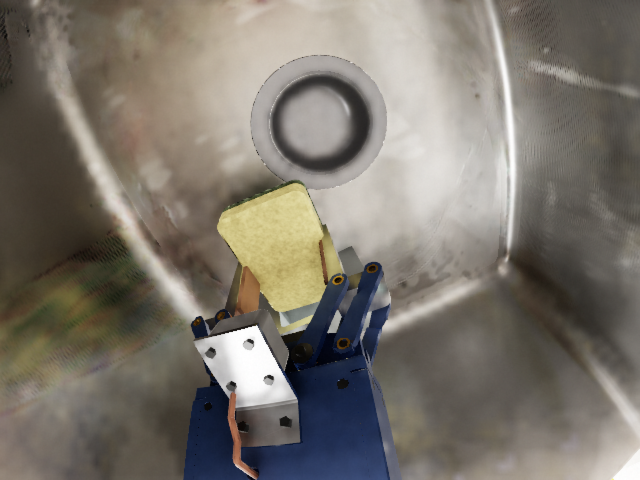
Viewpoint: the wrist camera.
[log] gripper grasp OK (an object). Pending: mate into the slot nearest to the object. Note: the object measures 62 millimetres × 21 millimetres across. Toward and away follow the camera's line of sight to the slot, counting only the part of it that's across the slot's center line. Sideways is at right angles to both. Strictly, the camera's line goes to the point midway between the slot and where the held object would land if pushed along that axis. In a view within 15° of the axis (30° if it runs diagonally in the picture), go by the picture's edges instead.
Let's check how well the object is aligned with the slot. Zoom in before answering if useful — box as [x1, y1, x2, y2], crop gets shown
[220, 170, 440, 390]
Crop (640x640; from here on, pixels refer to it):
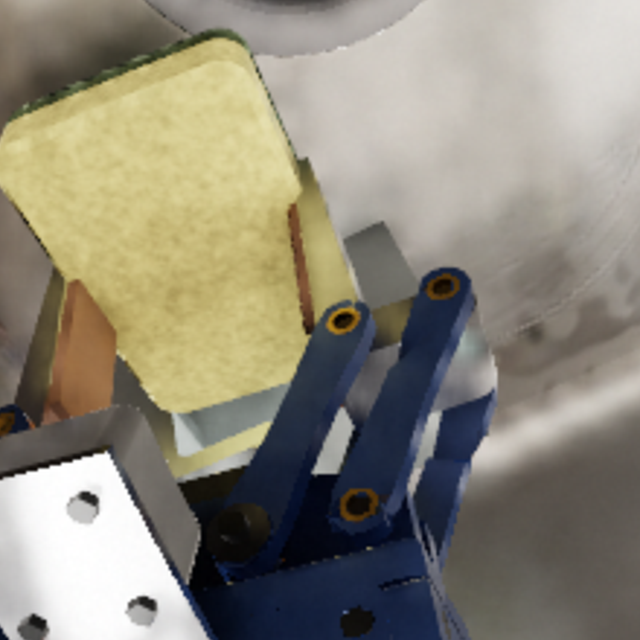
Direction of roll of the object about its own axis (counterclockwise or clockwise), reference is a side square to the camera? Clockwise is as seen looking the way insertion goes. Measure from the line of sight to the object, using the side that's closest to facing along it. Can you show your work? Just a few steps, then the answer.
Across its leading end, its midline runs from [174, 393] to [360, 335]
Square to the camera, that would run from [178, 415] to [350, 315]
So it's rolled about 18° clockwise
Answer: Clockwise
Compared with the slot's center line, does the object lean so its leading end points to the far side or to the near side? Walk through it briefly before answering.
Leading end at [265, 365]
50 mm back along its center line: [191, 238]
If it were straight, that would be at [185, 234]
The difference has a component of 6.8 px to the near side
At about 2.02 px/mm, that's 6.8 / 2.02 = 3.4 mm
Its back end leans asin(3.4 / 50) = 4° that way, so its leading end points to the far side
Answer: Far side
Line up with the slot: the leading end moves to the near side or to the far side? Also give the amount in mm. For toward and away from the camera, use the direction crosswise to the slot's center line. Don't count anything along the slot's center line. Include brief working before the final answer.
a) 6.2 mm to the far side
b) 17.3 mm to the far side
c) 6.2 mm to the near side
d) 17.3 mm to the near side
Leading end at [265, 365], slot at [276, 386]
Gap along the axis ≈ 3.3 mm
Pushed straight in, it lands at [269, 373]
Its miss has a component of 14.4 px to the far side
Scale that way ≈ 2.33 px/mm
Offset = 14.4 / 2.33 = 6.2 mm
Answer: c
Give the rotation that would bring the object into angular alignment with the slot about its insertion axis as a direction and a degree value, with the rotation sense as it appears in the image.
anticlockwise 8 deg
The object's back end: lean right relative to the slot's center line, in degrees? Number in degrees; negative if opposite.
1
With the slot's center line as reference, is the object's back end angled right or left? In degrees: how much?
Right, 1°
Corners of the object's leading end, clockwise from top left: [175, 368], [355, 311], [365, 361], [174, 419]
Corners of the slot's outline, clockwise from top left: [171, 403], [369, 314], [392, 365], [178, 459]
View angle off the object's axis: 46°
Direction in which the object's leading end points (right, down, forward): [0.34, 0.74, 0.57]
